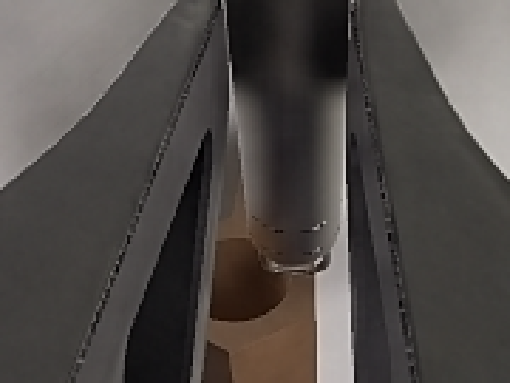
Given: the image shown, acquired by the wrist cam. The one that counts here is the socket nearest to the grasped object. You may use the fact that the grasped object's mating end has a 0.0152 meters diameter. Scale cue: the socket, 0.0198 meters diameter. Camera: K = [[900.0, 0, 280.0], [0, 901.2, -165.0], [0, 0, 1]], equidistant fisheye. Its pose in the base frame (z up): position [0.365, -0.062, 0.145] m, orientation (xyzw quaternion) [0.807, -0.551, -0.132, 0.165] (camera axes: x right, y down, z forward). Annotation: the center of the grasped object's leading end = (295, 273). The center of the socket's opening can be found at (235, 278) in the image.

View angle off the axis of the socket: 38 deg
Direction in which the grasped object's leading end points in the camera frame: [0.03, 0.82, 0.57]
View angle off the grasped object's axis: 27 deg

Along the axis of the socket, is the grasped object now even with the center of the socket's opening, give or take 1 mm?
Yes
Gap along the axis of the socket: 0.3 mm
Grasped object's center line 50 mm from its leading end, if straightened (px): (286, 62)
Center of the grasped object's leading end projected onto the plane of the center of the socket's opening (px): (295, 274)

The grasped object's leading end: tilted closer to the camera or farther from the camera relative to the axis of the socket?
Farther

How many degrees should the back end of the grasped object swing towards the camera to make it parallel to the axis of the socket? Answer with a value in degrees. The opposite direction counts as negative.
-11

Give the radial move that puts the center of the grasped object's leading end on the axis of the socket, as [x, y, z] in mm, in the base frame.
[-4.2, 9.9, 1.1]

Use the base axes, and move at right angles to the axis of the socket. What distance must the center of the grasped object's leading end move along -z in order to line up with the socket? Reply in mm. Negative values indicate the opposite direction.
-1.1

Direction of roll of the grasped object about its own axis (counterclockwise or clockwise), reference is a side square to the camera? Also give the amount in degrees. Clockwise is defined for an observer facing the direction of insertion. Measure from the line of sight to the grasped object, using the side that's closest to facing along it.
Clockwise, 3 deg

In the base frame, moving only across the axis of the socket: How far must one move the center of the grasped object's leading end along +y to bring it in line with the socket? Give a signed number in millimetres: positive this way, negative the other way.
+9.9

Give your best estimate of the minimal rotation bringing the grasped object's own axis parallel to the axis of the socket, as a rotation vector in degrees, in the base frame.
[-4, 10, 1]

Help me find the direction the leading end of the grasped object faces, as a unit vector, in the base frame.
[-0.91, -0.37, -0.18]
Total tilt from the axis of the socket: 11 deg
